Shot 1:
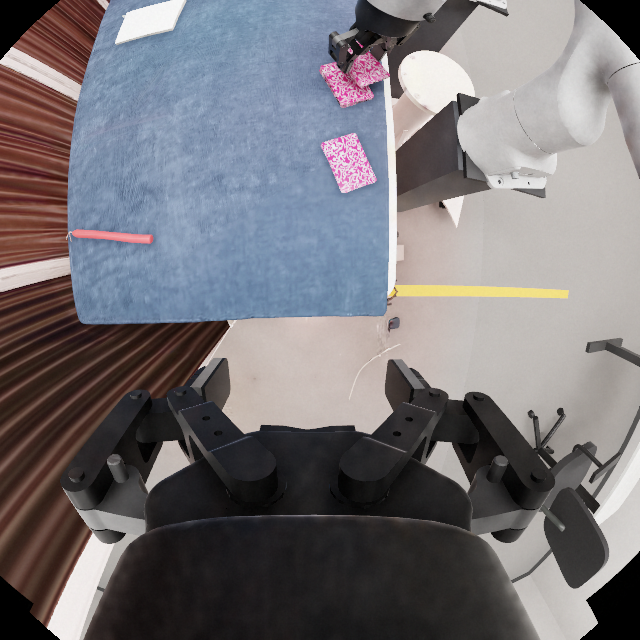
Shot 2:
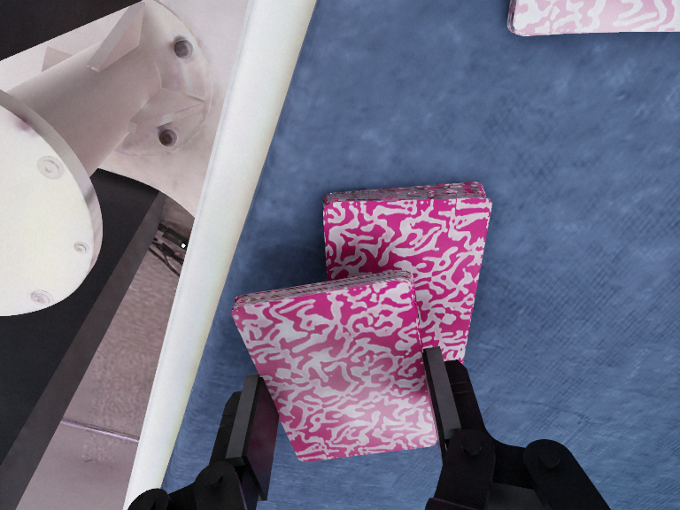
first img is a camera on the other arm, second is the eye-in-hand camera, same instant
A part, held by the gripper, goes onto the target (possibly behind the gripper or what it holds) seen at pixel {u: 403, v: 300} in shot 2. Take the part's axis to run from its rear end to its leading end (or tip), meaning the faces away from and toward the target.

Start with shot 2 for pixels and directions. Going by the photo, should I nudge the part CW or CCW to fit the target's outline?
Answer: Nudge it 11.0° CW.
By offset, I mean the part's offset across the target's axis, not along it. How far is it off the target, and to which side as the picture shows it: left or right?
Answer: 25.5 mm to the left
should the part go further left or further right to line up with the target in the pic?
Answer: further right
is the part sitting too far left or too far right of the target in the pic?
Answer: too far left
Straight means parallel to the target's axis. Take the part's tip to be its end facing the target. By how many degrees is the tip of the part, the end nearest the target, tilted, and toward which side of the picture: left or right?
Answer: 3.1° to the right
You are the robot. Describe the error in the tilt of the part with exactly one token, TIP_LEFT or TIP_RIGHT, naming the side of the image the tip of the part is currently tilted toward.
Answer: TIP_RIGHT
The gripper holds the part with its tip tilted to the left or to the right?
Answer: The tip is tilted to the right.
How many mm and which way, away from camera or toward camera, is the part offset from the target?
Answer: 10.7 mm away from the camera.
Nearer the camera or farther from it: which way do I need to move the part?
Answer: Nearer the camera.
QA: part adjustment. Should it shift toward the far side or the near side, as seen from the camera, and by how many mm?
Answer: Near side, 10.7 mm
